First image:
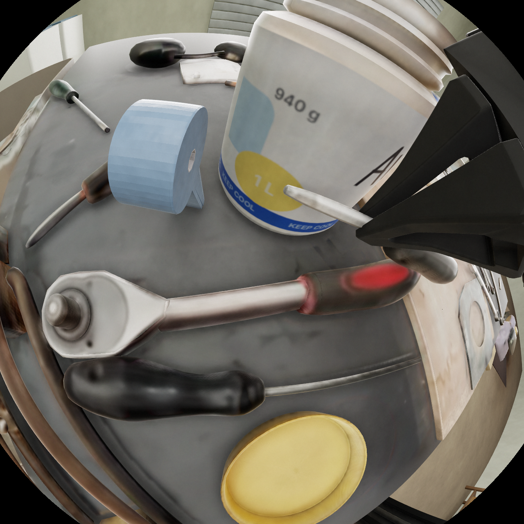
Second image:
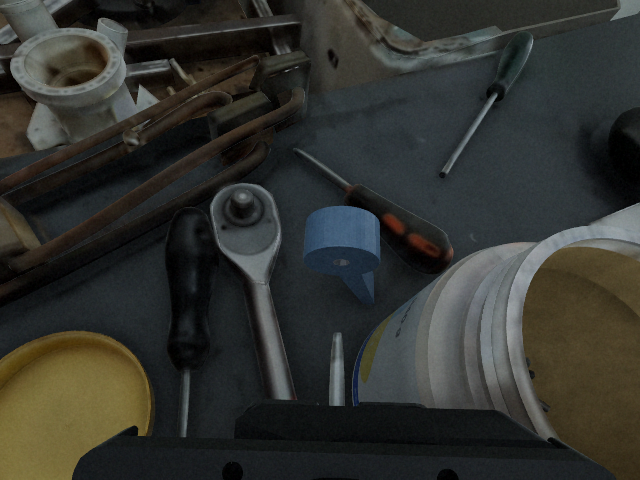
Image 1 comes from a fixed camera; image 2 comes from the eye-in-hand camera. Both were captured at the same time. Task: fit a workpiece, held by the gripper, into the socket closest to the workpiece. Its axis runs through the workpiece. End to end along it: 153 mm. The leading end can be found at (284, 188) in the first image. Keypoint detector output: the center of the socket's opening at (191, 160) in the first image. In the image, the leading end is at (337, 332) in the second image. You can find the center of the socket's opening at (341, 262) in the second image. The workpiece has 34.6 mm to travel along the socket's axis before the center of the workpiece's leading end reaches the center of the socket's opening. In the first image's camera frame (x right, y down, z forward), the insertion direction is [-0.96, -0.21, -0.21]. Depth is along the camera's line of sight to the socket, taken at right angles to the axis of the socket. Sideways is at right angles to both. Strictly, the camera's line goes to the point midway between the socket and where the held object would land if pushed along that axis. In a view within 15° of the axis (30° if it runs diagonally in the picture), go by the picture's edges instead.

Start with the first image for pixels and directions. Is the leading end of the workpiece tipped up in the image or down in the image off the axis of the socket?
up

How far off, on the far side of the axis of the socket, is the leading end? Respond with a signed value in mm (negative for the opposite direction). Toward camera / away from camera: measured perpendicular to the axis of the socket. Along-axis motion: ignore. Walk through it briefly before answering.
The first image: leading end at (284, 188), socket at (191, 160)
The second image: leading end at (337, 332), socket at (341, 262)
Let g be the gap along the axis, d the offset away from the first image's camera, and s the offset downward in the first image
s ≈ 1.8 mm
In the first image it looks 34.1 mm out along the axis: 0.98 g + 0.21 d = 34.1
In the second image it looks -0.8 mm across the axis (right is positive): 0.58 d - 0.82 s = -0.8
Solving: g = 34.5 mm, d = 1.2 mm
So: +1.2

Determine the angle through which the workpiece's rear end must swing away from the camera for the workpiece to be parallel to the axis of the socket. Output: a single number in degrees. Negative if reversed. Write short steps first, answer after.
Leading end at (284, 188)
50 mm back along its center line: (374, 229)
If it were straight, that would be at (387, 226)
The difference has a component of 9.4 px away from the camera
At about 1.33 px/mm, that's 9.4 / 1.33 = 7.1 mm
Its rear end leans asin(7.1 / 50) = 8° that way, so its leading end points toward the camera
So: -8

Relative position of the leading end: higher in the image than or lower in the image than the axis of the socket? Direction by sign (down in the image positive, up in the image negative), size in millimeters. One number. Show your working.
Leading end at (284, 188), socket at (191, 160)
Gap along the axis ≈ 34.6 mm
Pushed straight in, it lands at (191, 165)
Its miss has a component of 5.1 px down in the image
Scale that way ≈ 2.82 px/mm
Offset = 5.1 / 2.82 = 1.8 mm
So: +1.8
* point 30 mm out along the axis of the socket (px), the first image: (274, 180)
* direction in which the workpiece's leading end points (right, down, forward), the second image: [0.03, -0.96, 0.29]
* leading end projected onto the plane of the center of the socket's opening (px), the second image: (339, 263)
